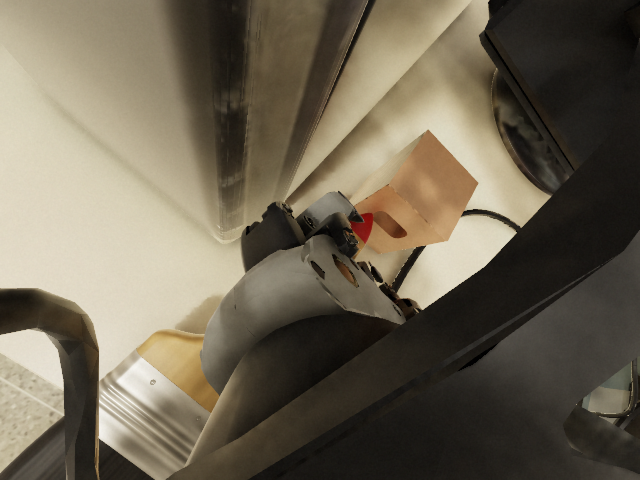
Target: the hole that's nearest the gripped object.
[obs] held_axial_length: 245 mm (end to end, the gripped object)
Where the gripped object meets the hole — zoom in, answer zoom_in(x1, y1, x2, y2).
zoom_in(330, 150, 440, 260)
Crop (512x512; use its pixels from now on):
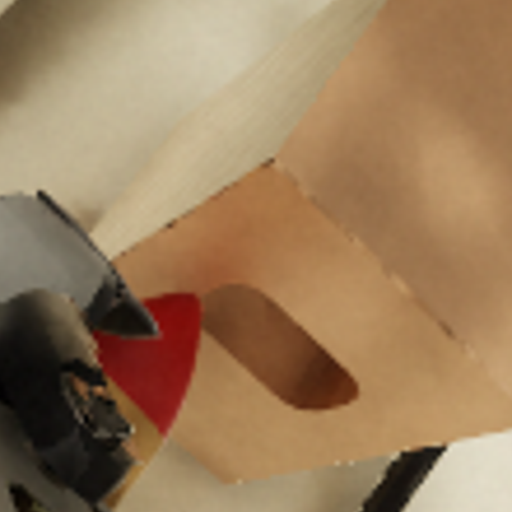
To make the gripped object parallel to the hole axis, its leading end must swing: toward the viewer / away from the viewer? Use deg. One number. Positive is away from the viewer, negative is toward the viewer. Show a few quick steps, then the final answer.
If it were straight, the gripped object would be seen about 58° from end-on
It's seen about 58° from end-on
Its rear end leans 58 - 58 = 0°
Final answer: 0
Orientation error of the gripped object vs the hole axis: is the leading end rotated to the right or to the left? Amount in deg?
Right, 5°
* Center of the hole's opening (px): [273, 350]
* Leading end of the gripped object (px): [193, 297]
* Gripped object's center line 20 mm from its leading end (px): [122, 379]
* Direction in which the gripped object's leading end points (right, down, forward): [0.64, -0.69, 0.33]
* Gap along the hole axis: 0.9 mm
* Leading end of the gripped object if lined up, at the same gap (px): [270, 354]
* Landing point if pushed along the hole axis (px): [195, 293]
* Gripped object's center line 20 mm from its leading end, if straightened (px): [130, 385]
